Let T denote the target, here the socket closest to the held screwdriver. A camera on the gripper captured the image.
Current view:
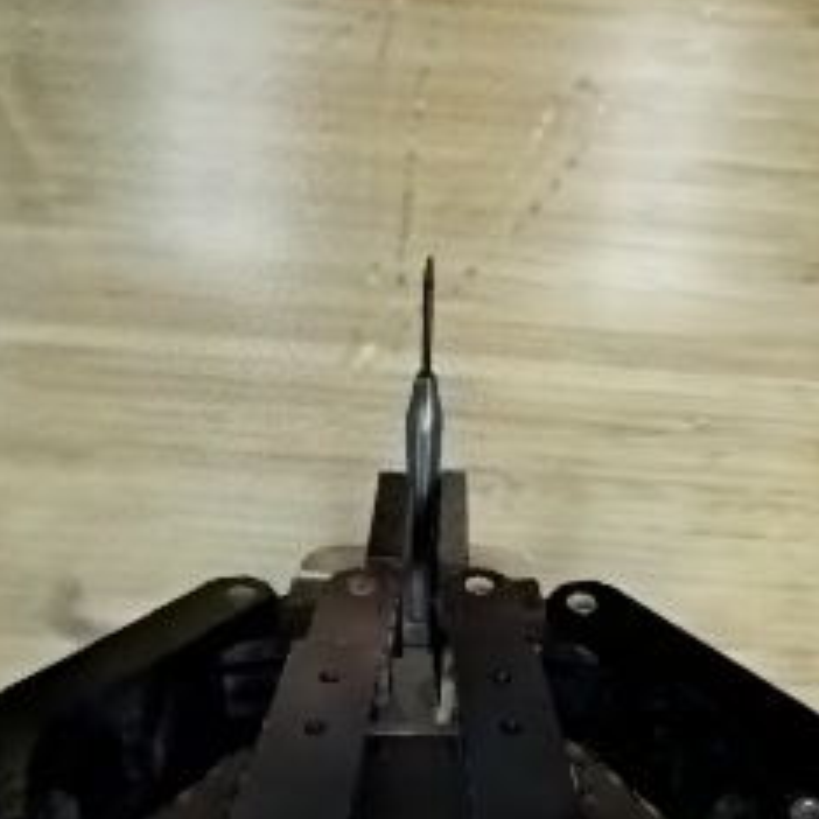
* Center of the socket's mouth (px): (445, 689)
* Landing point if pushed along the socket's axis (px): (430, 714)
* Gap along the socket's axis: 26 mm
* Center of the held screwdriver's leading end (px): (418, 638)
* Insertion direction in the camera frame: [0.08, 0.85, 0.51]
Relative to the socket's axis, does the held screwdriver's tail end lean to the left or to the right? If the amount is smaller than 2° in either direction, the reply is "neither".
Right
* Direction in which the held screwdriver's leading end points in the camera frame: [-0.07, 0.86, 0.50]
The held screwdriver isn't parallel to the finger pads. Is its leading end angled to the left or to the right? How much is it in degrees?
0°
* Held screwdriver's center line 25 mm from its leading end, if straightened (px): (404, 554)
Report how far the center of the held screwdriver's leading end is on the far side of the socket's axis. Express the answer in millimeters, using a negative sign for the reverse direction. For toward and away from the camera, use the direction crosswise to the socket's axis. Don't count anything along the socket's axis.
-8
